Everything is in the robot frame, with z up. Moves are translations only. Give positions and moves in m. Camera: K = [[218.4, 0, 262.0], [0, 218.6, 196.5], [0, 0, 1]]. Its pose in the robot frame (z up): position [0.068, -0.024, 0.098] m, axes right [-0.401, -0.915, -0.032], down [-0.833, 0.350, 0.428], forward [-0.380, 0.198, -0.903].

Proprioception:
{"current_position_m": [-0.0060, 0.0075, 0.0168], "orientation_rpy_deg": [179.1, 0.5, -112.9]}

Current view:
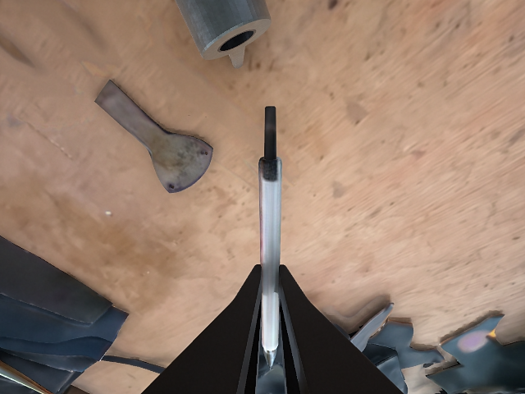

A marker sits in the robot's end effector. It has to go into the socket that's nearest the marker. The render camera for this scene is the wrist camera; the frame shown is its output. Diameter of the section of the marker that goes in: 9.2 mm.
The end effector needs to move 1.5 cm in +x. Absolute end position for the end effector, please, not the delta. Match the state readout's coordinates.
[0.0090, 0.0075, 0.0168]
